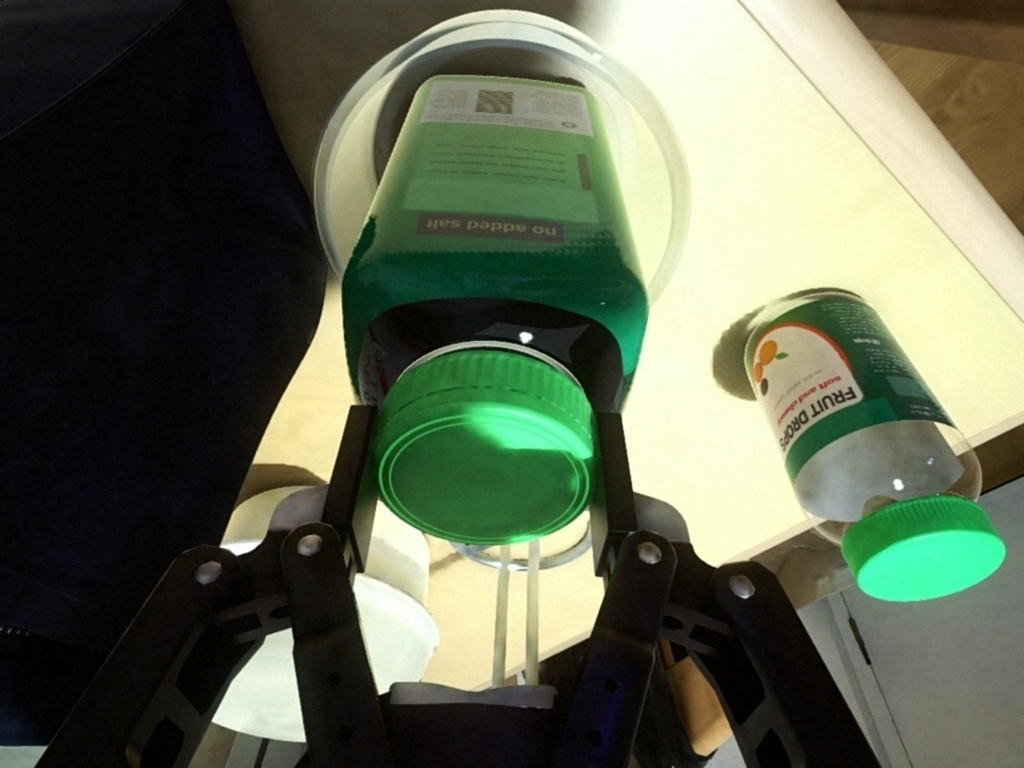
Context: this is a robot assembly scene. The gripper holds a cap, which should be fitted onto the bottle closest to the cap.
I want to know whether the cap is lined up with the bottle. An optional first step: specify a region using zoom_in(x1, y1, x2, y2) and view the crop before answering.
zoom_in(330, 260, 690, 620)
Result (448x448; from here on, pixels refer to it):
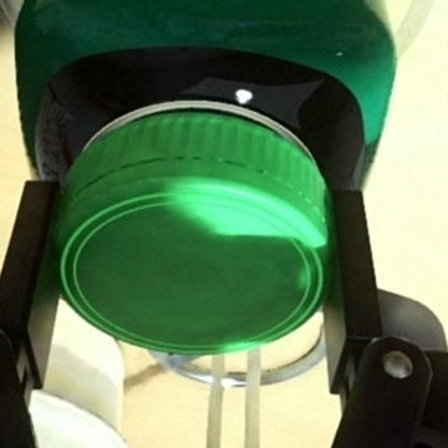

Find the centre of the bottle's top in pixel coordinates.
(197, 204)

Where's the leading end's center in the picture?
(196, 213)

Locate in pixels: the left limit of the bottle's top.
(69, 197)

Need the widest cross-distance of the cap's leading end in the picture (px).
268

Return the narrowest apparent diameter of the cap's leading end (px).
180

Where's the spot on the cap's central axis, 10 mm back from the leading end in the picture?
(194, 248)

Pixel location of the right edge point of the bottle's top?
(323, 212)

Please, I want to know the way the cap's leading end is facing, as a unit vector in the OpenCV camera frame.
[0.02, -0.69, 0.73]

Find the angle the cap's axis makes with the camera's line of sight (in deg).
48

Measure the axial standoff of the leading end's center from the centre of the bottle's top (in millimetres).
1.6

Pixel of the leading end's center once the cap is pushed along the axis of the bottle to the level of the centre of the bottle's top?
(196, 208)

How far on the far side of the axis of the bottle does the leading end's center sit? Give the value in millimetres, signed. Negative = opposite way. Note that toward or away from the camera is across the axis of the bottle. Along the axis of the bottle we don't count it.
1.0
